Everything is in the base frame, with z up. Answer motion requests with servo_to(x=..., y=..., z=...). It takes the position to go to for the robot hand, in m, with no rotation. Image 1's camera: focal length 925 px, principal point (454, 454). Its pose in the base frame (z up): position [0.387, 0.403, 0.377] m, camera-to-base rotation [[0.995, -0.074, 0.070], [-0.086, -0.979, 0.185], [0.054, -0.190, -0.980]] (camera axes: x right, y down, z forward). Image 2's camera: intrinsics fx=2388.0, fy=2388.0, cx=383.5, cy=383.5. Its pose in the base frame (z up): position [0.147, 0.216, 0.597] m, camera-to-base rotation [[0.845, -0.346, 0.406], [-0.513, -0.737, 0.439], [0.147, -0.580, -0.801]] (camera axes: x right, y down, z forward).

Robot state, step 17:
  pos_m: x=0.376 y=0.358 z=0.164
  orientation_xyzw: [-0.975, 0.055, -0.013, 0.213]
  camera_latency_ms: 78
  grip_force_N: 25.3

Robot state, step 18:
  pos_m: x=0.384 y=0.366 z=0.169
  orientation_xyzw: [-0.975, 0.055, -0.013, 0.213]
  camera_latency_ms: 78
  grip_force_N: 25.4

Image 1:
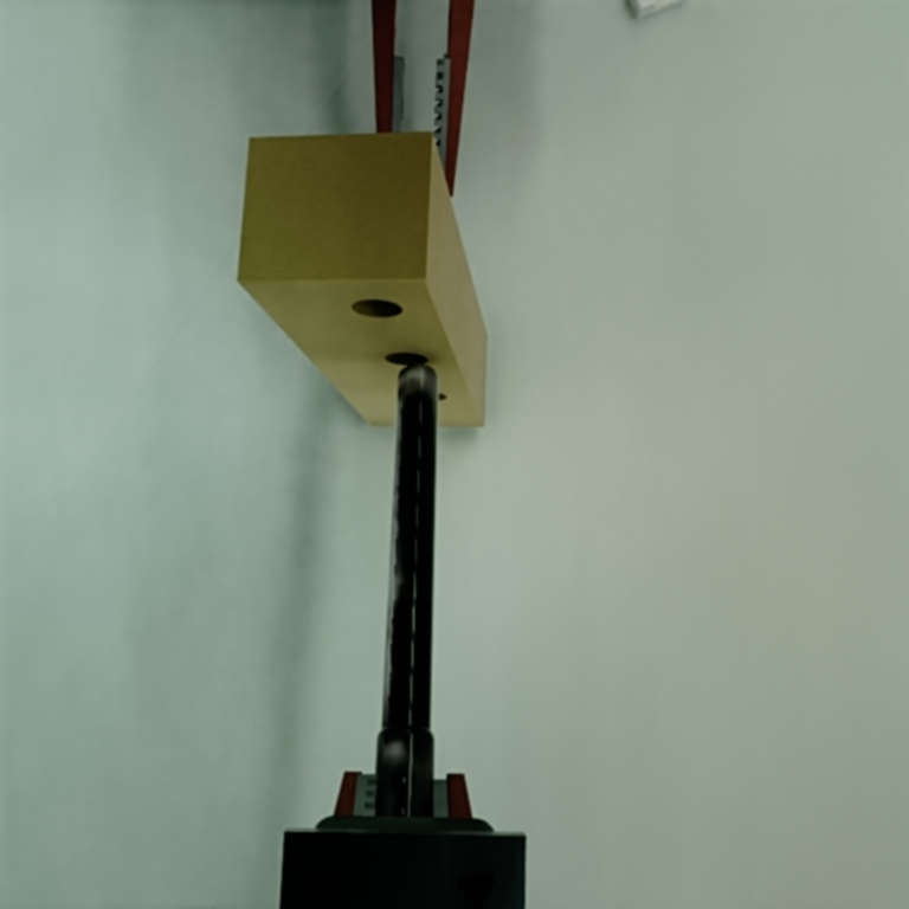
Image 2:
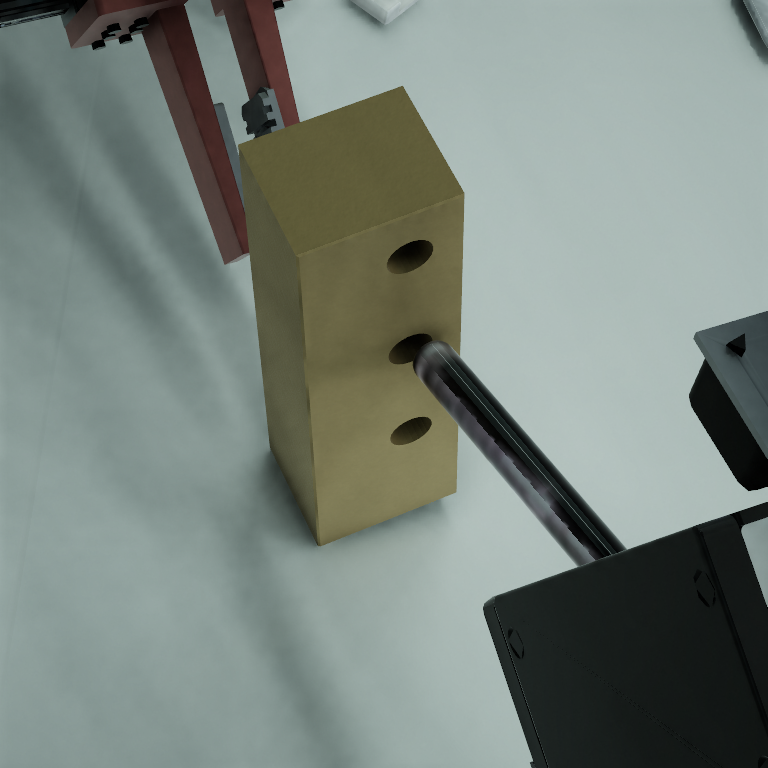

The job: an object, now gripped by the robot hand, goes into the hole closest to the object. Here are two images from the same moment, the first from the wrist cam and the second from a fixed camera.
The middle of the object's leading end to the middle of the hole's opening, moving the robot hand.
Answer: servo_to(x=0.381, y=0.370, z=0.169)
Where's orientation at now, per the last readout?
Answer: [-0.975, 0.055, -0.013, 0.213]
